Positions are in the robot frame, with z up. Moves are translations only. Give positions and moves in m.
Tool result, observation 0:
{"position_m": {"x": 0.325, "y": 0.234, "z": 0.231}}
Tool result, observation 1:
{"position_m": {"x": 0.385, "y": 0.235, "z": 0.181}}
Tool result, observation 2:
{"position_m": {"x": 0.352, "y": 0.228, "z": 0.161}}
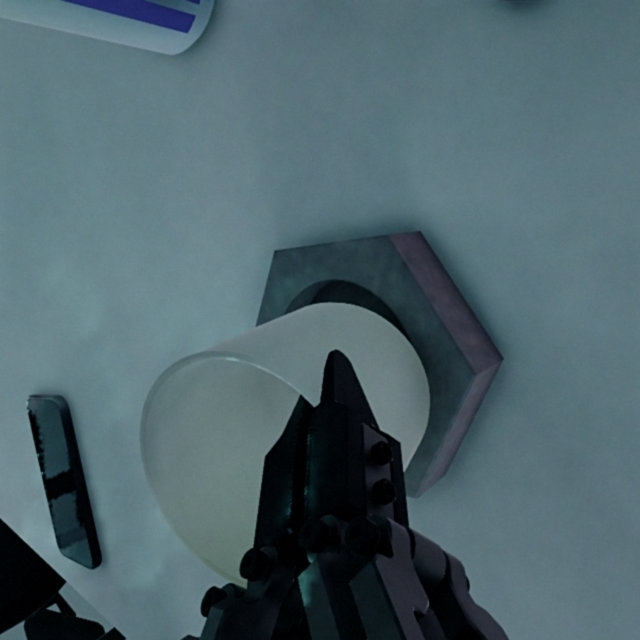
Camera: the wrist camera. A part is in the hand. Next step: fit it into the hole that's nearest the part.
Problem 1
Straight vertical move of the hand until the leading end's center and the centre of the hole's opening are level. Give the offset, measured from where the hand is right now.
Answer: {"x": 0.000, "y": 0.000, "z": -0.010}
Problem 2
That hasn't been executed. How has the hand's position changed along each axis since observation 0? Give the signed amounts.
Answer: {"x": 0.027, "y": -0.006, "z": -0.070}
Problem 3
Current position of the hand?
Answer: {"x": 0.352, "y": 0.228, "z": 0.161}
